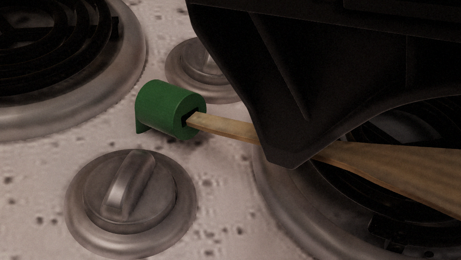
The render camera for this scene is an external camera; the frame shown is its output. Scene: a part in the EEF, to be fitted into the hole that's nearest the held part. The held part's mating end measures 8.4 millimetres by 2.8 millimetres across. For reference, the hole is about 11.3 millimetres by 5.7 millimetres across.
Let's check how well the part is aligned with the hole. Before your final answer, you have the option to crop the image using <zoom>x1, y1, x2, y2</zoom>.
<zoom>160, 70, 260, 170</zoom>
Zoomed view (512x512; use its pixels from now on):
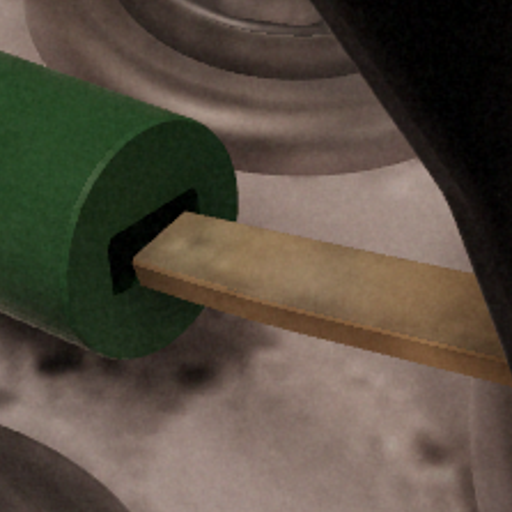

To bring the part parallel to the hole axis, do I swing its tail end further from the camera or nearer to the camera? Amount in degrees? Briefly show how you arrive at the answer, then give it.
Leading end at [164, 247]
30 mm back along its center line: [432, 311]
If it were straight, that would be at [441, 357]
The difference has a component of 21.8 px nearer to the camera
At about 6.78 px/mm, that's 21.8 / 6.78 = 3.2 mm
Its tail end leans asin(3.2 / 30) = 6° that way, so its leading end points further from the camera
Final answer: 6 degrees further

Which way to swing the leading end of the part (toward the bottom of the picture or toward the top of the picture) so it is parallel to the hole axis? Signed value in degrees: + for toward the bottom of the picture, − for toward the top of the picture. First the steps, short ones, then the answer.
Leading end at [164, 247]
30 mm back along its center line: [432, 311]
If it were straight, that would be at [441, 357]
The difference has a component of 38.9 px toward the top of the picture
At about 12.78 px/mm, that's 38.9 / 12.78 = 3.0 mm
Its tail end leans asin(3.0 / 30) = 6° that way, so its leading end points toward the bottom of the picture
Final answer: -6

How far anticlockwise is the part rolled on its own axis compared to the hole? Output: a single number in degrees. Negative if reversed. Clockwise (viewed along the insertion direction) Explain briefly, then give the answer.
Across its leading end, its midline runs from [135, 273] to [192, 221]
Matched to the hole, that would run from [132, 266] to [194, 228]
So it's rolled about 10° anticlockwise
Final answer: 10

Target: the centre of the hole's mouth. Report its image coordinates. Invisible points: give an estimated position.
[155, 240]

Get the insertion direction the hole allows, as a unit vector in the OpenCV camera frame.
[-0.77, -0.30, 0.56]

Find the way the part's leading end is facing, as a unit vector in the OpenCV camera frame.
[-0.75, -0.18, 0.64]

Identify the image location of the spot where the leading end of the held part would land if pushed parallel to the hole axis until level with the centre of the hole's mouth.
[152, 242]

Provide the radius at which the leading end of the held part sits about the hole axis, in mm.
0.4
